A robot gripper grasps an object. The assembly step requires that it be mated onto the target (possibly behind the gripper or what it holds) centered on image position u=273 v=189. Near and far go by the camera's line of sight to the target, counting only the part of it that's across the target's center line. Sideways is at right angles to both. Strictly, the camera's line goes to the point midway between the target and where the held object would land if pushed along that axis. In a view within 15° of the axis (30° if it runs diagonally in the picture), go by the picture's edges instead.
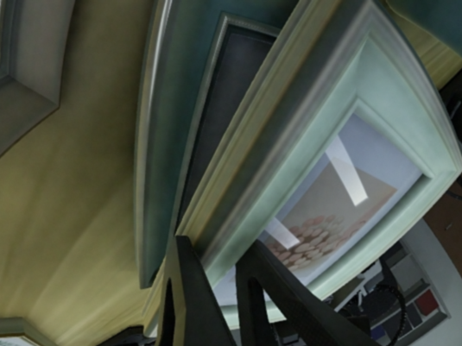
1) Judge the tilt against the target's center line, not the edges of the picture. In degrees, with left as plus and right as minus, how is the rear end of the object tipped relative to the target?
+4°
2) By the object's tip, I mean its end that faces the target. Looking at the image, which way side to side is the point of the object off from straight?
Right
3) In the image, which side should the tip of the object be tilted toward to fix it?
Left
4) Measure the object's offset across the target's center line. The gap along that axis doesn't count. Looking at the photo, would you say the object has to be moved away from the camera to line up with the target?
No
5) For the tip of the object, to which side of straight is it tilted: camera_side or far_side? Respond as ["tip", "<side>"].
["tip", "far_side"]
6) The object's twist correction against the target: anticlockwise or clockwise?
The twist correction is anticlockwise.
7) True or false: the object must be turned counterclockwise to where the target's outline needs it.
True
